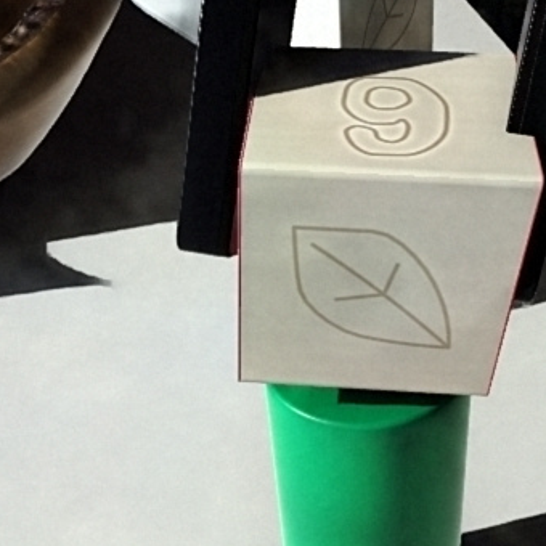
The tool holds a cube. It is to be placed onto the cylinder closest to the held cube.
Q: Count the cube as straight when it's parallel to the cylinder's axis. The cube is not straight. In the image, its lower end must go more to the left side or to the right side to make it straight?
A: right

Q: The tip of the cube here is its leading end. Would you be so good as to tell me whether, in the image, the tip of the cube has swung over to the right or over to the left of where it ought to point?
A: It has swung 6° over to the left.

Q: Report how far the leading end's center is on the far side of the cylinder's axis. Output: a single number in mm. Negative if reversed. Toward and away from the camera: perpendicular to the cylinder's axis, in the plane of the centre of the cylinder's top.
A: 0

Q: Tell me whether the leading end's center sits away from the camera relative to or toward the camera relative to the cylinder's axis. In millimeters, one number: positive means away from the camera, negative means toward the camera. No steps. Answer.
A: 0

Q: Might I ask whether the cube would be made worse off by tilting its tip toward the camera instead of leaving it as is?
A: No

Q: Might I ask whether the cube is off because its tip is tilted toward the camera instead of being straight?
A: No

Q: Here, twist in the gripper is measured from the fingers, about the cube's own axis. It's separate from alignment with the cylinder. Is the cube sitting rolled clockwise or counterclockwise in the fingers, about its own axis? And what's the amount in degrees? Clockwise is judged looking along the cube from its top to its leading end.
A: 10° counterclockwise
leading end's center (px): [362, 317]
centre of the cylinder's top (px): [367, 355]
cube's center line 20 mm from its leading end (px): [379, 184]
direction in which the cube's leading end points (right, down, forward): [0.01, 0.70, 0.72]
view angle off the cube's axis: 52°
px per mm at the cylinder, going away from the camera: 4.4
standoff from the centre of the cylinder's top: 6 mm
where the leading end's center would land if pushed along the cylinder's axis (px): [363, 354]
